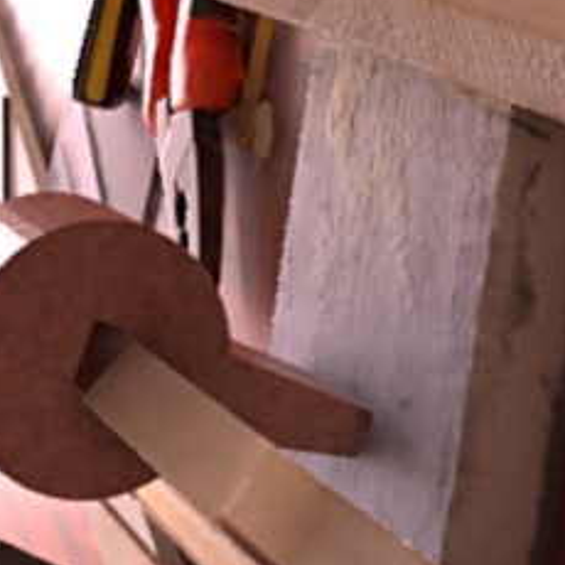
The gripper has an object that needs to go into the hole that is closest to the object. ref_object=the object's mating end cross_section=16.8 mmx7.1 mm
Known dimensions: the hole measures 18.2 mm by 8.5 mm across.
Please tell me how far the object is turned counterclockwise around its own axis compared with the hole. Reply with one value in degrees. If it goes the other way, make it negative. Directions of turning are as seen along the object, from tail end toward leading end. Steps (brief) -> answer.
Across its leading end, its midline runs from (88, 404) to (142, 348)
Matched to the hole, that would run from (102, 412) to (128, 340)
So it's rolled about 28° clockwise
=> -28
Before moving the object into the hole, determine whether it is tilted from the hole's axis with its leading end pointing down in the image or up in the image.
up
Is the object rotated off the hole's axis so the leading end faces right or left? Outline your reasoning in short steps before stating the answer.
Leading end at (115, 376)
50 mm back along its center line: (231, 474)
If it were straight, that would be at (204, 453)
The difference has a component of 27.7 px right
At about 5.3 px/mm, that's 27.7 / 5.3 = 5.2 mm
Its tail end leans asin(5.2 / 50) = 6° that way, so its leading end points left
=> left
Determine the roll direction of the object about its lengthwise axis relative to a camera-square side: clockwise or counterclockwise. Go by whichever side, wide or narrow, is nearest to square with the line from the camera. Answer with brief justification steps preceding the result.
Across its leading end, its midline runs from (88, 404) to (142, 348)
Square to the camera, that would run from (90, 406) to (140, 346)
So it's rolled about 4° clockwise
=> clockwise
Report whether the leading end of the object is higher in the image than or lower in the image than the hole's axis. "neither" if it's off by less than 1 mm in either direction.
lower
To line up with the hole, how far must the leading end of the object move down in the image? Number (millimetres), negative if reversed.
-2.9
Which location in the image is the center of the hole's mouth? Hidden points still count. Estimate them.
(98, 365)
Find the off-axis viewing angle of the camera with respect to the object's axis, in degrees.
33
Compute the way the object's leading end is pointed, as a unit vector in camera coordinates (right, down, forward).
[-0.60, -0.36, 0.72]
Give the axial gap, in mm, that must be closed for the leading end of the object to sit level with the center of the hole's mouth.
0.6 mm
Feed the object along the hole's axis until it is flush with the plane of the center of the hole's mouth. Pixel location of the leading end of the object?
(114, 375)
